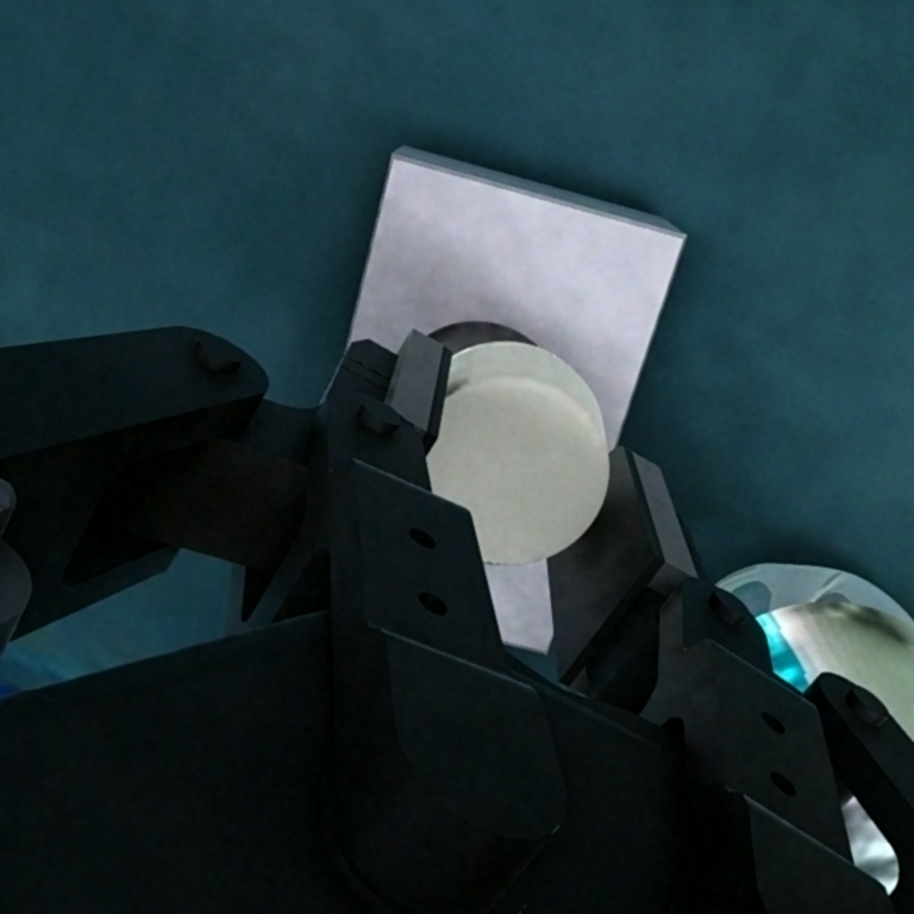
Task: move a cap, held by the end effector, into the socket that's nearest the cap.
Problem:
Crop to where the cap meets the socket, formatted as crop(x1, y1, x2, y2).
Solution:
crop(350, 190, 730, 570)
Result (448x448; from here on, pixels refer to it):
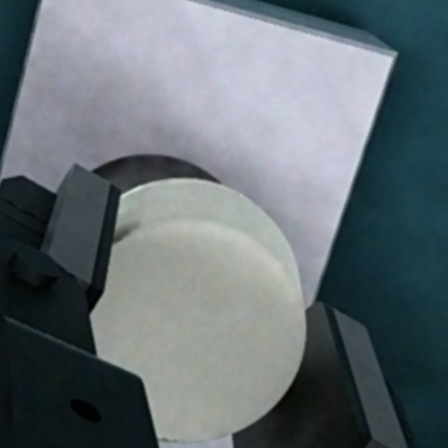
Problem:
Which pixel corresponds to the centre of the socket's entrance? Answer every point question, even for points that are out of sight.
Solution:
(148, 254)
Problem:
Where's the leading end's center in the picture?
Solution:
(181, 283)
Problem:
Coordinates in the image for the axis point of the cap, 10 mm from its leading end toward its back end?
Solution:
(183, 310)
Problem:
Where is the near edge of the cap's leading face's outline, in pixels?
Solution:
(179, 177)
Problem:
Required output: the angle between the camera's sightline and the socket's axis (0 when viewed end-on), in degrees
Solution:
16
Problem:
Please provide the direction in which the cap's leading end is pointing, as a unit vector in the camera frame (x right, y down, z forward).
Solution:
[0.03, -0.38, 0.93]
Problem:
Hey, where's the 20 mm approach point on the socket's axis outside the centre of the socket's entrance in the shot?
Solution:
(147, 292)
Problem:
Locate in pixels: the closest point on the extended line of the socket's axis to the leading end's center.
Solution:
(147, 322)
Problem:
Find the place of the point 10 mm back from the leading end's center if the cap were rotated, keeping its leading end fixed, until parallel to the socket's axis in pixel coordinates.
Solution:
(183, 307)
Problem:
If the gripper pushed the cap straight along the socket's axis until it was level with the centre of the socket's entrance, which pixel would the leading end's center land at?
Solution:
(177, 221)
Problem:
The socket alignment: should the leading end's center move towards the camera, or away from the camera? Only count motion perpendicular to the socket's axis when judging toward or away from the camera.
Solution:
away
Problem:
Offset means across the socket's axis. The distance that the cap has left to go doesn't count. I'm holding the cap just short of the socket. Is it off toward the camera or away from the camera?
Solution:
It's off toward the camera.
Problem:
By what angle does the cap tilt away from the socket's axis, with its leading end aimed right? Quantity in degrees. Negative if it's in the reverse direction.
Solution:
0
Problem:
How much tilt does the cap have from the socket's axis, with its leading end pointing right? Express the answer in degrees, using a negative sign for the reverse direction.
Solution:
0
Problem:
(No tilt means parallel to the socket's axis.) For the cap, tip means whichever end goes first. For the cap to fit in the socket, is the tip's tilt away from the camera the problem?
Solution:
No
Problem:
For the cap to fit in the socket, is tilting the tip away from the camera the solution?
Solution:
Yes
